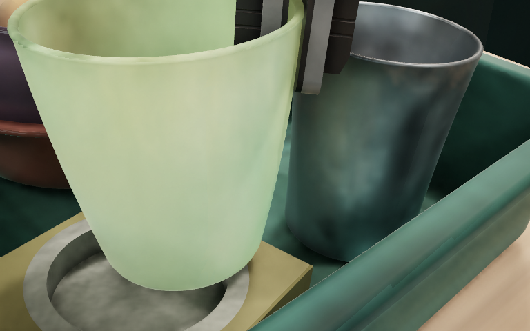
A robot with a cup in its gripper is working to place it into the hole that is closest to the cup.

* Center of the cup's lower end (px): (184, 240)
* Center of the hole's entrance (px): (140, 272)
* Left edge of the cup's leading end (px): (107, 247)
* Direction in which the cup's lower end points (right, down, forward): [0.01, 0.85, 0.53]
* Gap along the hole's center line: 4.7 mm
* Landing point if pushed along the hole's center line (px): (184, 250)
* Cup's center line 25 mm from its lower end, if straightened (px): (186, 180)

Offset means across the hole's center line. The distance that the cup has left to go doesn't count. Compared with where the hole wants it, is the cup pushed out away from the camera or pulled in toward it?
Pushed out

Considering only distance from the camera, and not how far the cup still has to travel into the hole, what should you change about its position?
Move it closer to the camera

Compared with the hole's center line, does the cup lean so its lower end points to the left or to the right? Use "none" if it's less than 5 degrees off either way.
Right

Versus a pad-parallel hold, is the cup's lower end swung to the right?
Yes
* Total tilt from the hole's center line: 6.2 degrees
